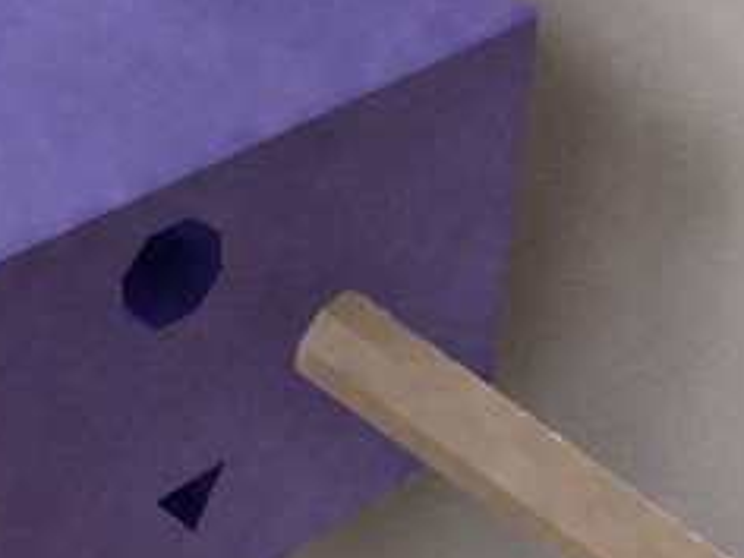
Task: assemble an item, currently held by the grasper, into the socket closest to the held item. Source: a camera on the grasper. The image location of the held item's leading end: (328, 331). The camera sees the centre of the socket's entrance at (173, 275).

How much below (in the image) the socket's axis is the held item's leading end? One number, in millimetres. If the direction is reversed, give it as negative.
-3.2
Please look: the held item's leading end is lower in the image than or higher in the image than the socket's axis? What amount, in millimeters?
3.2 mm higher
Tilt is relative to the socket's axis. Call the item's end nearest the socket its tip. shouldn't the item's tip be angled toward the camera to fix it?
no
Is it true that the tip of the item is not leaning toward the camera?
No
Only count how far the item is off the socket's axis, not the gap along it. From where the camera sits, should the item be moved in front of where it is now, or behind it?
behind
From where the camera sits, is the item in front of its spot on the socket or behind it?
in front
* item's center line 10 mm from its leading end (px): (451, 419)
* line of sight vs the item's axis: 69°
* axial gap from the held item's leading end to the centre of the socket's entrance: 13.8 mm
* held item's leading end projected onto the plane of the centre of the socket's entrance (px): (182, 222)
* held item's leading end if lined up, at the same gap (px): (316, 382)
